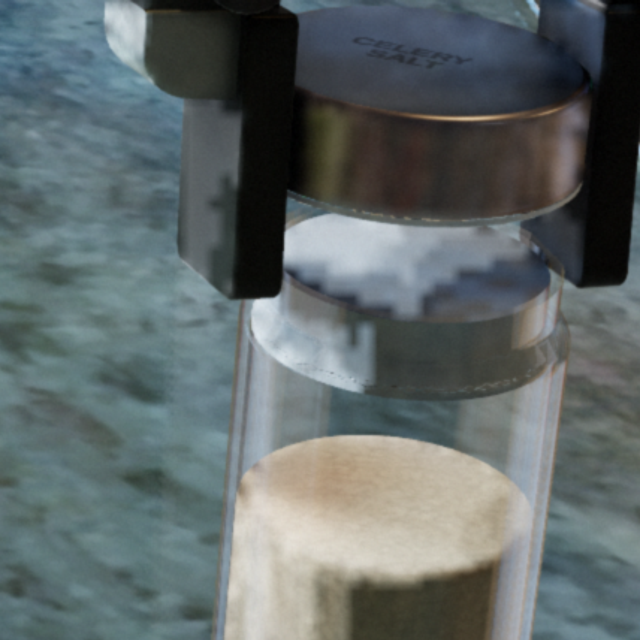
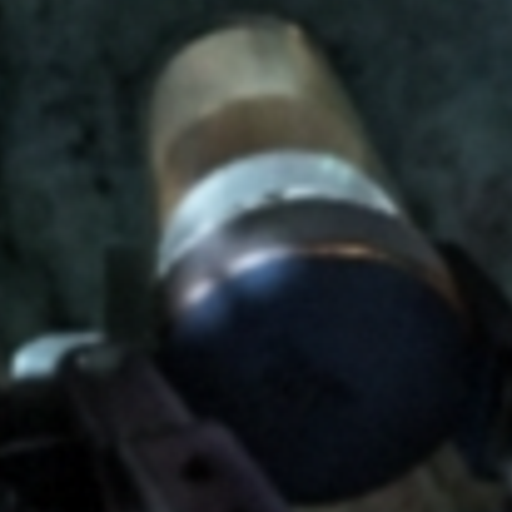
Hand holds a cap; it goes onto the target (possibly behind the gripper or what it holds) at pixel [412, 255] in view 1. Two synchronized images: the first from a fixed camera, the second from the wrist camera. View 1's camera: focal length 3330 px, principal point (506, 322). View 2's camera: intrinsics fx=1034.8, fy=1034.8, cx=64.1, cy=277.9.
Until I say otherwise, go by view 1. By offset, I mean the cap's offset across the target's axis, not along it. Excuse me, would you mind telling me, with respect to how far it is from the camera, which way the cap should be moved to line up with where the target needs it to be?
Nearer the camera
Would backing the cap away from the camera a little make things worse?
Yes
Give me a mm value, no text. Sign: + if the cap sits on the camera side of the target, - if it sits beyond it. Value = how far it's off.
-1
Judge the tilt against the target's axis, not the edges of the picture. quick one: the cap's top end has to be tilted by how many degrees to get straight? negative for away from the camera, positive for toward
+2.2°
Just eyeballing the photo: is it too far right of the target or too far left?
It's too far left.
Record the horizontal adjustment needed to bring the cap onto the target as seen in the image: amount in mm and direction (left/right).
2 mm right
